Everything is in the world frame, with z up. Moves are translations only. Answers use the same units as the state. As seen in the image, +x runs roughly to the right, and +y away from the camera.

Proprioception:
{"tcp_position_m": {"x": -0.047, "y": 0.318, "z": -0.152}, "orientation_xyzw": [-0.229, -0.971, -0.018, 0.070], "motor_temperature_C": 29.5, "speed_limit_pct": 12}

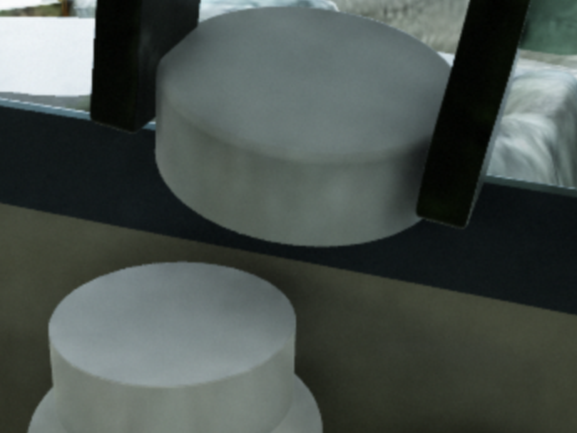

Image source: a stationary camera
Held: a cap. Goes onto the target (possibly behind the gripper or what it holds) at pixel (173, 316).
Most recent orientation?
[-0.229, -0.971, -0.018, 0.070]

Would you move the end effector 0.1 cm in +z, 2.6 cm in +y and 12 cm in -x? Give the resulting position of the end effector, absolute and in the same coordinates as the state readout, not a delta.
{"x": -0.167, "y": 0.344, "z": -0.151}

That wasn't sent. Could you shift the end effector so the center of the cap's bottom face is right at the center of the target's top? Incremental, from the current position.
{"x": -0.021, "y": -0.002, "z": -0.027}
